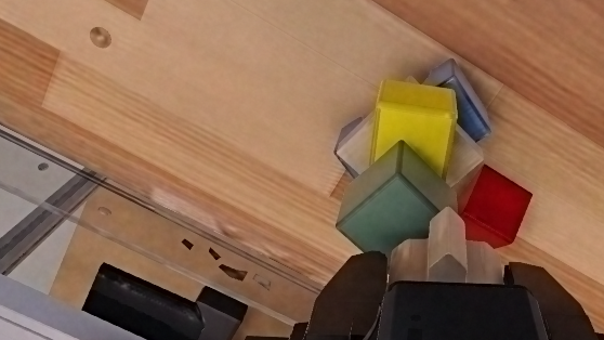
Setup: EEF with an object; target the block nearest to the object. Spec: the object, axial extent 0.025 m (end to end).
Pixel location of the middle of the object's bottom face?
(445, 253)
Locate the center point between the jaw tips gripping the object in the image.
(444, 287)
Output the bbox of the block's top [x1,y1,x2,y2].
[332, 172, 461, 284]
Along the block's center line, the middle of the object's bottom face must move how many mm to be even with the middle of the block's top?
9.5 mm
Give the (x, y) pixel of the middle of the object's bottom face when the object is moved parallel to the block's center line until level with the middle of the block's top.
(444, 238)
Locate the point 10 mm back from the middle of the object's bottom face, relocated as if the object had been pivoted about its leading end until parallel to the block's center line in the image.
(445, 271)
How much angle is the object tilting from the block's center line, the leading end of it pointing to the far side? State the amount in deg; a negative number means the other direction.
-2
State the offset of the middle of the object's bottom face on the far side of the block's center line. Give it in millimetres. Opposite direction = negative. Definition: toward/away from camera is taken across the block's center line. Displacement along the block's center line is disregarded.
2.0
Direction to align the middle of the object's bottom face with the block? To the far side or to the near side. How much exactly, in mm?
Near side, 2.0 mm
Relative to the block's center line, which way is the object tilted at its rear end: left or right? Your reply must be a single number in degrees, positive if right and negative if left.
-1
